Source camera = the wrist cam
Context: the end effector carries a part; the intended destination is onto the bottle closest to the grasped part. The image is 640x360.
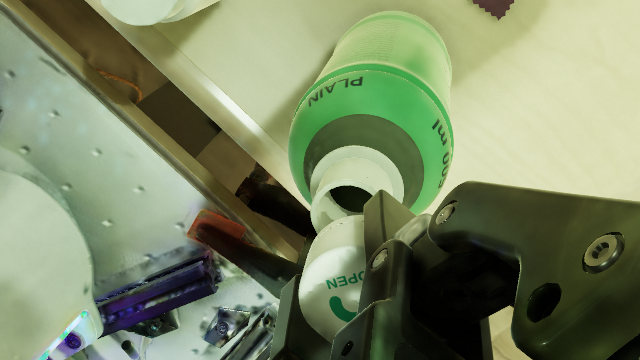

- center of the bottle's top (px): [348, 216]
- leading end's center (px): [361, 265]
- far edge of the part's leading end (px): [349, 312]
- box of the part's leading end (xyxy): [308, 214, 416, 313]
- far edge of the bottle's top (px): [340, 249]
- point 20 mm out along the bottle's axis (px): [340, 245]
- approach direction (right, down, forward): [0.17, -0.39, 0.91]
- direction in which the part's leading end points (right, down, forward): [0.14, -0.30, 0.94]
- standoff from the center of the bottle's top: 26.9 mm
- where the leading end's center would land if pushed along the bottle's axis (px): [371, 223]
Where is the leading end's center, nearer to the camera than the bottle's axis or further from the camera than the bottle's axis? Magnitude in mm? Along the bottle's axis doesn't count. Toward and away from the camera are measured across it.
further, 0.5 mm
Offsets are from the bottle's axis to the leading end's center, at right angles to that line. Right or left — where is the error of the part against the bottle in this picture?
Right
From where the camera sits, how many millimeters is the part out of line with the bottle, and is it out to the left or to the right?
7.4 mm, to the right
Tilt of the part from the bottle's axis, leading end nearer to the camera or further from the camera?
further
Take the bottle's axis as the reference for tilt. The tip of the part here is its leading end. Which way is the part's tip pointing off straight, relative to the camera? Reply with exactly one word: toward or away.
away
